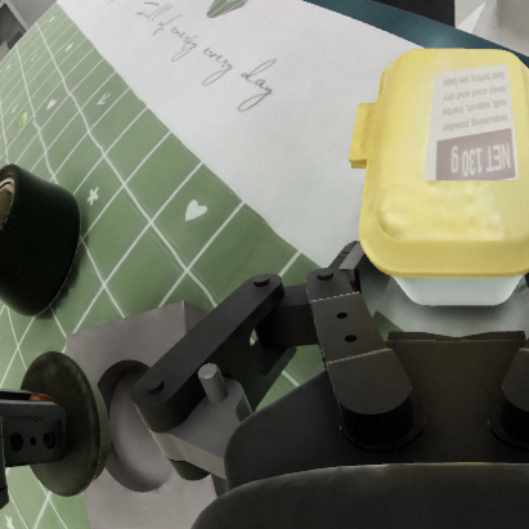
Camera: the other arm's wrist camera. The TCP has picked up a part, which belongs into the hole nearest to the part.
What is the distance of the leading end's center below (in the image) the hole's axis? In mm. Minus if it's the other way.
1.8
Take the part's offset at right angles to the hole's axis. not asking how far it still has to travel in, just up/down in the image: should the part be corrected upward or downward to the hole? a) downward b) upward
b
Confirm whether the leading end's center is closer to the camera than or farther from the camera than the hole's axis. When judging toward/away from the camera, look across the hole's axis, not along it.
Farther
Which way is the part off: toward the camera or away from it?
Away from the camera, 10.0 mm.
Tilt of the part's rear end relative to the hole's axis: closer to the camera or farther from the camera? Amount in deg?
Closer, 2°
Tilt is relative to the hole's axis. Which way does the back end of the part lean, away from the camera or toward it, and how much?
Toward the camera, 2 degrees.
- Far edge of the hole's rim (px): (90, 423)
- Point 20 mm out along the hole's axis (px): (100, 423)
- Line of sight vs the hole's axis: 45°
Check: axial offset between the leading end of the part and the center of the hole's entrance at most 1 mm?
No
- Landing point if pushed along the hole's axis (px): (117, 428)
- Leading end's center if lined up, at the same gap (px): (87, 422)
